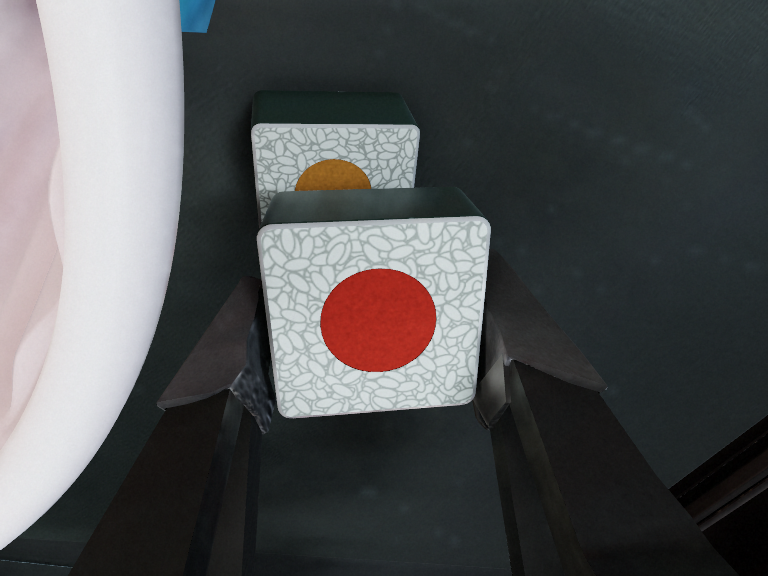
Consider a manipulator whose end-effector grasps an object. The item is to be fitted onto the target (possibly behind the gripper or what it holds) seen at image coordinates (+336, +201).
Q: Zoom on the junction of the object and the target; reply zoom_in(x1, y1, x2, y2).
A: zoom_in(150, 80, 520, 450)
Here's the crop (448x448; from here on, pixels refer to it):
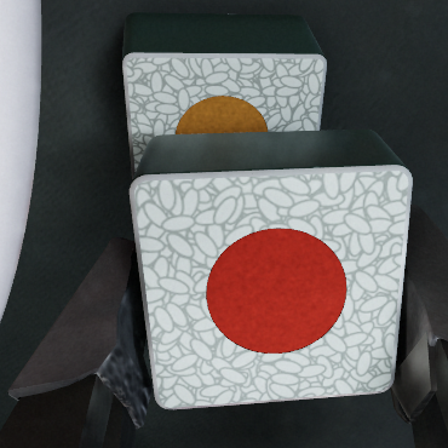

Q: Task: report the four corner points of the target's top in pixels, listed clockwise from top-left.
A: (119, 53), (330, 54), (310, 221), (135, 228)

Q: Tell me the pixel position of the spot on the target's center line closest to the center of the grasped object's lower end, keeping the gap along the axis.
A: (240, 219)

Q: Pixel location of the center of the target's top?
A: (226, 147)

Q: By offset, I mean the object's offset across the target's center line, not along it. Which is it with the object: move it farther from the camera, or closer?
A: Move it closer to the camera, 5.0 mm.

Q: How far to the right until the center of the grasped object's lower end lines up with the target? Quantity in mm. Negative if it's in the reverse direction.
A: -3.9

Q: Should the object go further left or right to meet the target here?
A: left

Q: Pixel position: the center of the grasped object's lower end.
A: (267, 237)

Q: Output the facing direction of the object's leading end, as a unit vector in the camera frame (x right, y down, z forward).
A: [-0.07, -0.40, 0.91]

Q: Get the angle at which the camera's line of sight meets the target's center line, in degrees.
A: 30°

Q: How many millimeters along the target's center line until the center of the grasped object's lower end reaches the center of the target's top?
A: 23.9 mm

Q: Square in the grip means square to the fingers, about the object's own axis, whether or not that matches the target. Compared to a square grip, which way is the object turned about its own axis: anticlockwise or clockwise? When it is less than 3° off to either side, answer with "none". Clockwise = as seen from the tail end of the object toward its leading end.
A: none

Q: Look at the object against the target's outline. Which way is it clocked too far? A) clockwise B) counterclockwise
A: B

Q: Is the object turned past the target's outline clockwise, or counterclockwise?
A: counterclockwise

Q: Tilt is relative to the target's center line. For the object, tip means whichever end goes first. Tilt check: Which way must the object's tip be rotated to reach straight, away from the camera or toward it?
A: The tip must be rotated 16° toward the camera.

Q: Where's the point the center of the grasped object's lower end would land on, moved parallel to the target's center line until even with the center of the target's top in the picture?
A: (250, 164)

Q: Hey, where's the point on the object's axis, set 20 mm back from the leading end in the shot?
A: (274, 291)

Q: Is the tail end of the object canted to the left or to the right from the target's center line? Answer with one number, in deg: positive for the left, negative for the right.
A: 3
